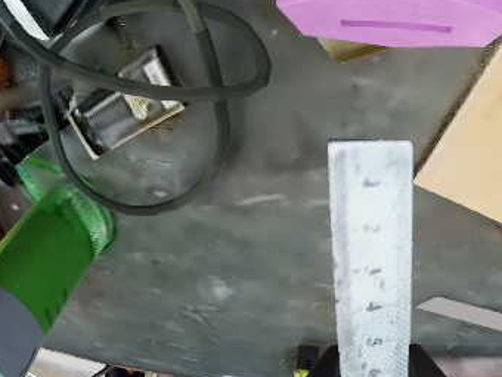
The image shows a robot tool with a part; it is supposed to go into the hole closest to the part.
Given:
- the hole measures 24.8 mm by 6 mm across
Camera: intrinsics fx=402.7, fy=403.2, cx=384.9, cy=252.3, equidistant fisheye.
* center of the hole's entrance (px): (396, 25)
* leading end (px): (371, 136)
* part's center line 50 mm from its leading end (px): (374, 339)
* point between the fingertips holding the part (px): (375, 361)
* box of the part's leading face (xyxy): [328, 136, 413, 138]
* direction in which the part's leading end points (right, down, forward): [0.00, -0.95, -0.31]
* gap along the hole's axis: 25.6 mm
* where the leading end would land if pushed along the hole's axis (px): (378, 24)
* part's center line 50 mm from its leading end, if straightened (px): (362, 338)
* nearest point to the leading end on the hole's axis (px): (389, 137)
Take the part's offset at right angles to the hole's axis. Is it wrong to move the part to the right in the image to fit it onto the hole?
No
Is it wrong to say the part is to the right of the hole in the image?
Yes
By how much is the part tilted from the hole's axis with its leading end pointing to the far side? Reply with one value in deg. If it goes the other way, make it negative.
0
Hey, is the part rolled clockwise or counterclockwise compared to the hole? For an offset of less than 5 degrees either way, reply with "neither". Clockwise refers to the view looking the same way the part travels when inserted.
clockwise
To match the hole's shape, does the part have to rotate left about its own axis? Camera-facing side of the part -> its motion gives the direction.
yes
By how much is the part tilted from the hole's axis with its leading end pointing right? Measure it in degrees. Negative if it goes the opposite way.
-4
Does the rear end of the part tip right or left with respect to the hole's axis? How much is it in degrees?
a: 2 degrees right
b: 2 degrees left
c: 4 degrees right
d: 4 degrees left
c
